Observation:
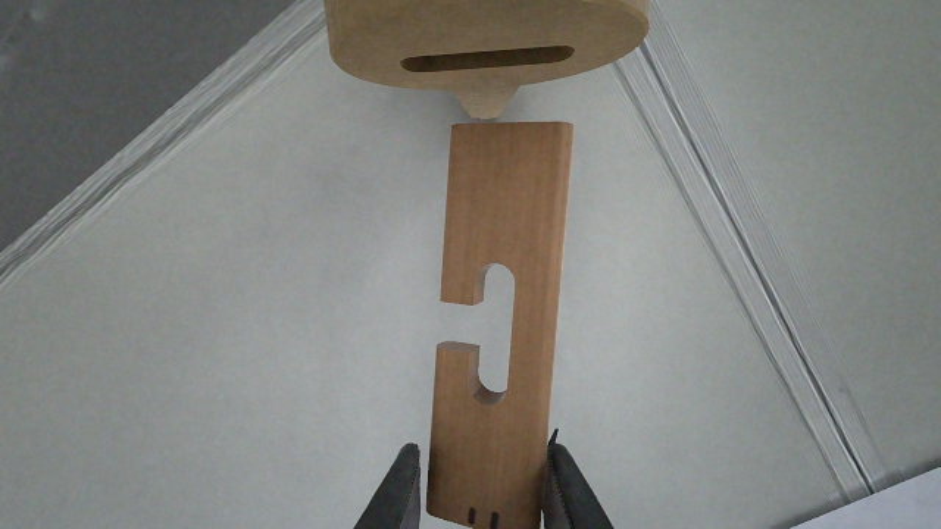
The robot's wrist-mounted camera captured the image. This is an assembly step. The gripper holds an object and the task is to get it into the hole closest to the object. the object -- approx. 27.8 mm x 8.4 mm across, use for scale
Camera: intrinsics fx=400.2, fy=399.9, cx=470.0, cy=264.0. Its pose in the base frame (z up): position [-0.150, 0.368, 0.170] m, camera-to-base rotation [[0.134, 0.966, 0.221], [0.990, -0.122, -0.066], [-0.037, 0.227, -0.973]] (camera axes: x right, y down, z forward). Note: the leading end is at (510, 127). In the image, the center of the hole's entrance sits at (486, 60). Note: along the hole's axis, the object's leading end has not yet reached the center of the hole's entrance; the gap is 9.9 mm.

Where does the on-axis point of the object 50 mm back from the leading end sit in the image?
(494, 345)

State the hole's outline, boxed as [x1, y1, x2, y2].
[400, 46, 574, 72]

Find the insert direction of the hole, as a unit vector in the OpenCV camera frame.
[-0.06, -0.97, -0.23]

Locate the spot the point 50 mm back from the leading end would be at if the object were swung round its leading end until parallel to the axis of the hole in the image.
(518, 334)

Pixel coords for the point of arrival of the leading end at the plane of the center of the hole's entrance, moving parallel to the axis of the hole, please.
(509, 80)

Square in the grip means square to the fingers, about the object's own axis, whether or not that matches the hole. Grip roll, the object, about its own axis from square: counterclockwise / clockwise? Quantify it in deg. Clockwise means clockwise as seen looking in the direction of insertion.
counterclockwise, 16°

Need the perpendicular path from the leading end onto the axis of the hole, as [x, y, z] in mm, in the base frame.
[-0.4, -5.0, 17.9]

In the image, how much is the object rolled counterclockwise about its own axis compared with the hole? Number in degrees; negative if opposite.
16

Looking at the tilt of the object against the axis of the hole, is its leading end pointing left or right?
right

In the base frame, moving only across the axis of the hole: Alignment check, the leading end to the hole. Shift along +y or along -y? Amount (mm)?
-y, 5.0 mm

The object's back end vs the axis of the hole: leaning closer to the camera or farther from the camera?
closer

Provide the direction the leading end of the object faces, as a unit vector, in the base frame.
[-0.97, 0.20, -0.17]

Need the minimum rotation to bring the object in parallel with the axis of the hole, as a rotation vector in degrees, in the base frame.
[1, 10, 7]

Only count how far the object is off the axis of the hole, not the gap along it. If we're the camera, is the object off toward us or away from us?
away from us

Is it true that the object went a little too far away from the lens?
Yes

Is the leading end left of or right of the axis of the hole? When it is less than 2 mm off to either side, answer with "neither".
right

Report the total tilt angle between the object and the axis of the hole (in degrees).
12°
